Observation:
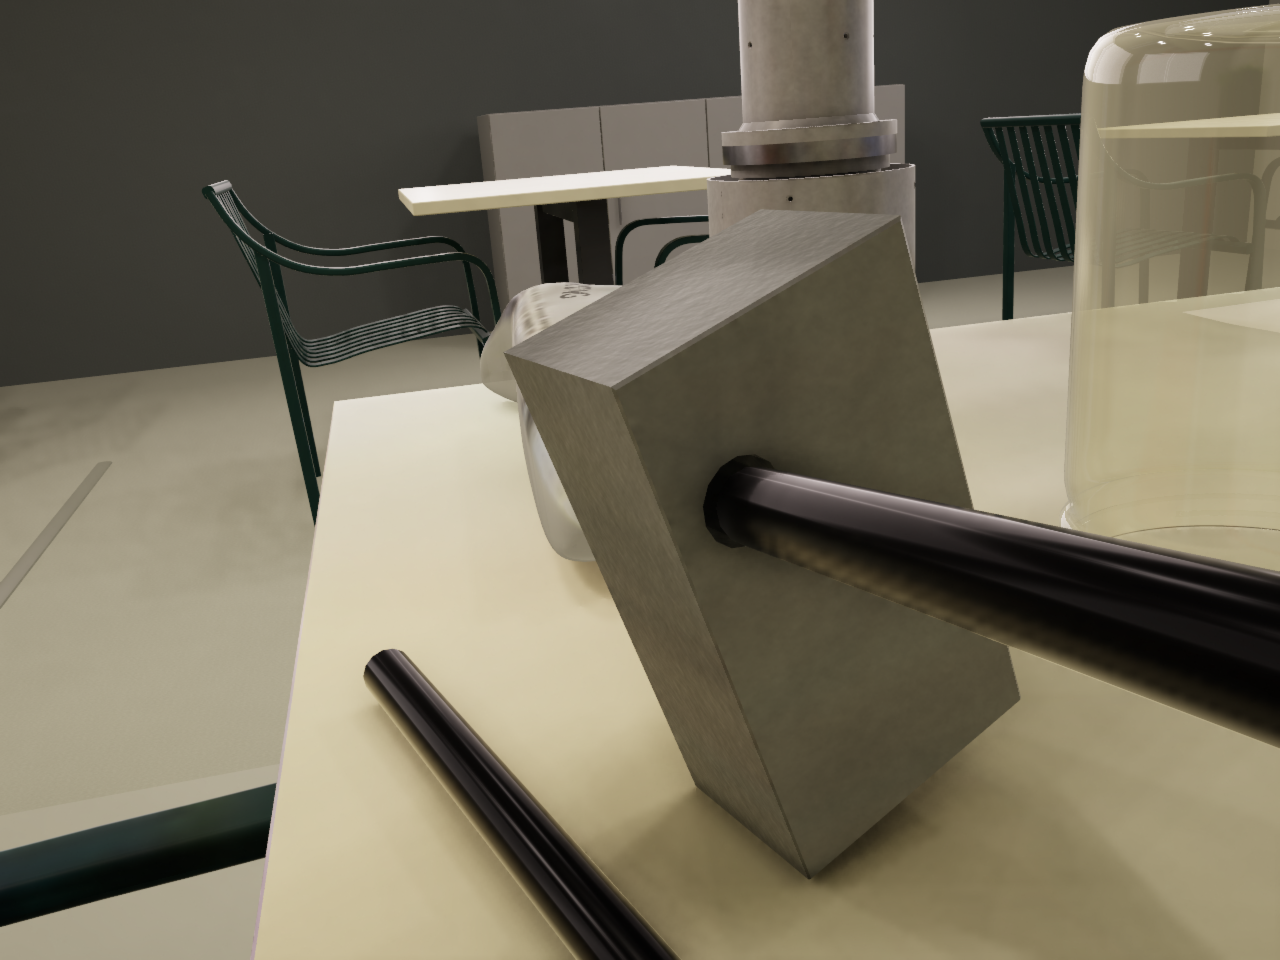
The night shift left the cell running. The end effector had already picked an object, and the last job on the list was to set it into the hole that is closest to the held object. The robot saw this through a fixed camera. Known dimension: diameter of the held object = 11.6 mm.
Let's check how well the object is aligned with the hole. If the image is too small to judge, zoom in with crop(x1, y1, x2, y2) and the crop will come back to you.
crop(620, 260, 1060, 700)
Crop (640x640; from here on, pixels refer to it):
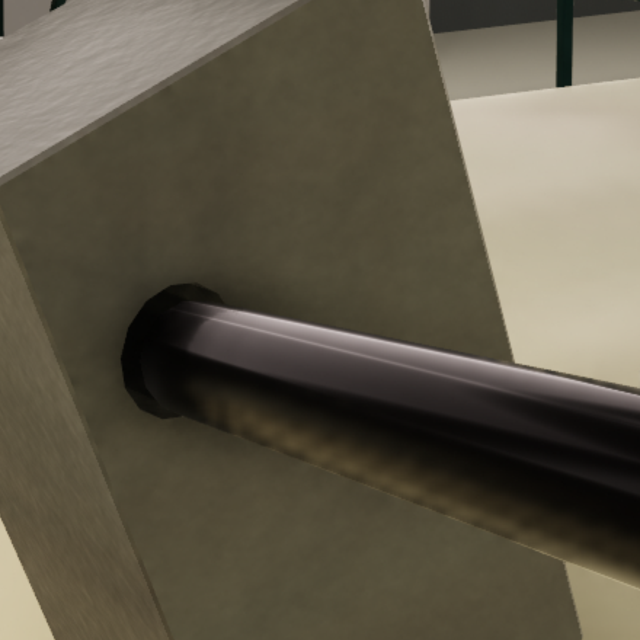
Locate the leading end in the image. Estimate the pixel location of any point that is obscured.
(194, 358)
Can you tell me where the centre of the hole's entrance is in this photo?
(179, 351)
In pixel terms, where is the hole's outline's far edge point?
(228, 371)
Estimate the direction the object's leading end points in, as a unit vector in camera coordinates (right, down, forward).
[-0.31, -0.10, 0.95]
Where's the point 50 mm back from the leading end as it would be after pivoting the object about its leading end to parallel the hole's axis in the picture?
(609, 530)
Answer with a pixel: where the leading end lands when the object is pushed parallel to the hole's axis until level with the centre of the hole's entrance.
(184, 353)
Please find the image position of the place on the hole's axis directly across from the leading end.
(190, 355)
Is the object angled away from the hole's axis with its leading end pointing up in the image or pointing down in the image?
down
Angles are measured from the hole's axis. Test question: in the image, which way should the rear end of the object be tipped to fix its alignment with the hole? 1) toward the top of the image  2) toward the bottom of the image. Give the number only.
2
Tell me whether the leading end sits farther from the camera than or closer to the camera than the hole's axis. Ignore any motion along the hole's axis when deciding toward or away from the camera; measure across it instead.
farther
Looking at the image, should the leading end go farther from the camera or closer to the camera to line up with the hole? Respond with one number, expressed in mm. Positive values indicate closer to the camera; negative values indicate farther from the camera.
0.7
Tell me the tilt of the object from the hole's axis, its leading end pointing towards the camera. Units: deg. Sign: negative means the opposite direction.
-15
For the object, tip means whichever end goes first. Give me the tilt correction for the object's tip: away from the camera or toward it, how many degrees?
Toward the camera, 15°
